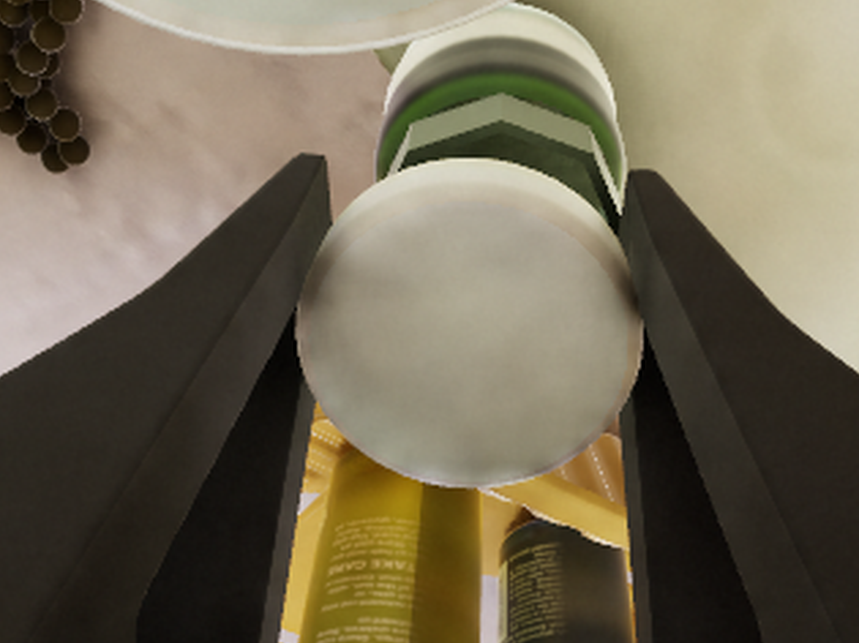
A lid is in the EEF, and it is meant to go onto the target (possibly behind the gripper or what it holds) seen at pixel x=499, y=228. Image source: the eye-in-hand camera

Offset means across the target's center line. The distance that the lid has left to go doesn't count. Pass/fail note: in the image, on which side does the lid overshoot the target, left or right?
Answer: Left
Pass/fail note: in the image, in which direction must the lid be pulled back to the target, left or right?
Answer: Right
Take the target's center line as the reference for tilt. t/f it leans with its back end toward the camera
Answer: true
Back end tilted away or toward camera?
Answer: toward
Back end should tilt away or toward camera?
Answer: away
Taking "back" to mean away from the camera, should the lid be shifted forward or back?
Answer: forward
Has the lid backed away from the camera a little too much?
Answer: Yes
